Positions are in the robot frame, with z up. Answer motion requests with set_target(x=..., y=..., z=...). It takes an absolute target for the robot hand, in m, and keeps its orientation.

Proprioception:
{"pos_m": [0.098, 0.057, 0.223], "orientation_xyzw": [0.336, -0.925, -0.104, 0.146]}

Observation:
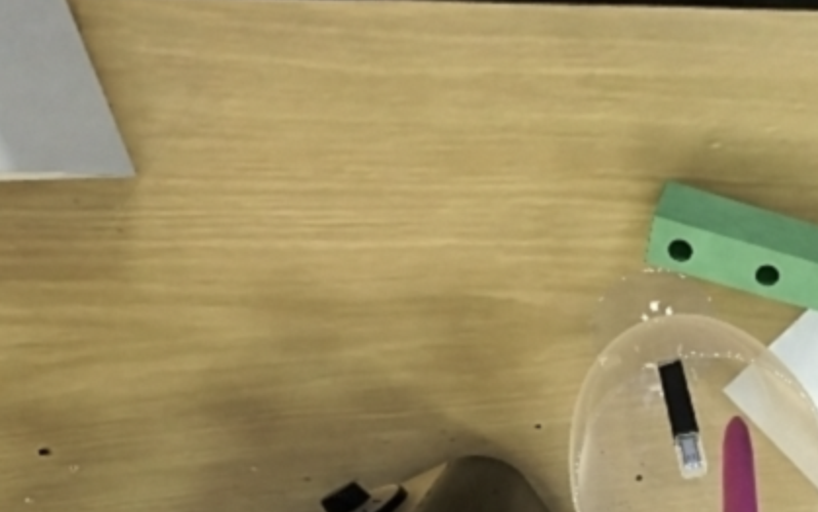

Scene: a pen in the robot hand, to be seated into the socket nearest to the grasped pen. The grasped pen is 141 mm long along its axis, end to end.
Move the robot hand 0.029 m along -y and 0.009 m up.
set_target(x=0.098, y=0.028, z=0.232)
